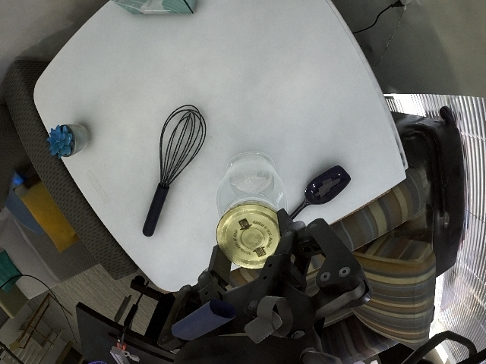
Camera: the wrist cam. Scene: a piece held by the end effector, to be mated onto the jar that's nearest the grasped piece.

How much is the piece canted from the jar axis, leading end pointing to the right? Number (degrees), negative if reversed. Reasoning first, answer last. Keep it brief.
Leading end at (253, 233)
10 mm back along its center line: (252, 238)
If it were straight, that would be at (253, 239)
The difference has a component of 1.4 px to the left
At about 1.13 px/mm, that's 1.4 / 1.13 = 1.2 mm
Its back end leans asin(1.2 / 10) = 7° that way, so its leading end points to the right
So: 7

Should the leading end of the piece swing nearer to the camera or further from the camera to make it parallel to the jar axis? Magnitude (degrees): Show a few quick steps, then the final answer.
If it were straight, the piece would be seen about 32° from end-on
It's seen about 27° from end-on
Its back end leans 32 - 27 = 5° nearer to the camera, so its leading end points further from the camera
So: nearer, 5 deg
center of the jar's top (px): (252, 223)
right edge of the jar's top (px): (282, 223)
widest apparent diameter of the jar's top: 59 px
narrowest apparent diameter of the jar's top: 52 px
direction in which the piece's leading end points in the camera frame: [0.15, -0.22, 0.96]
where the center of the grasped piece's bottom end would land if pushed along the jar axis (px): (253, 223)
